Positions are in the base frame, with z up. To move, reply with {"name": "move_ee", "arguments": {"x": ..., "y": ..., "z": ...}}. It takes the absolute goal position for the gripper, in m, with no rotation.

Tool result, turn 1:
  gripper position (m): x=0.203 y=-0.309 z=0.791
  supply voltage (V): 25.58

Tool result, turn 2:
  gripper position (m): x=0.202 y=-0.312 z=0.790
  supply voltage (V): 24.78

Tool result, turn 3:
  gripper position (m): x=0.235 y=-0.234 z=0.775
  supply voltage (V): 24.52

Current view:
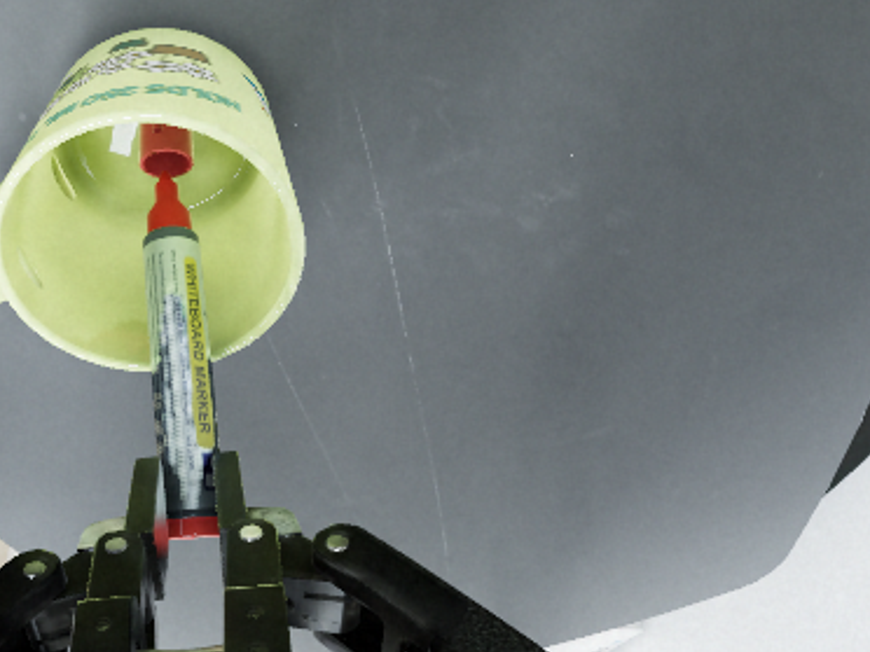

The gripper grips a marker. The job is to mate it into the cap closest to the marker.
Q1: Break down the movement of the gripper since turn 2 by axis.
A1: x=0.033 y=0.078 z=-0.015
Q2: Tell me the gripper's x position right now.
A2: 0.235 m
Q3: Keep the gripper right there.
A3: {"name": "move_ee", "arguments": {"x": 0.235, "y": -0.234, "z": 0.775}}
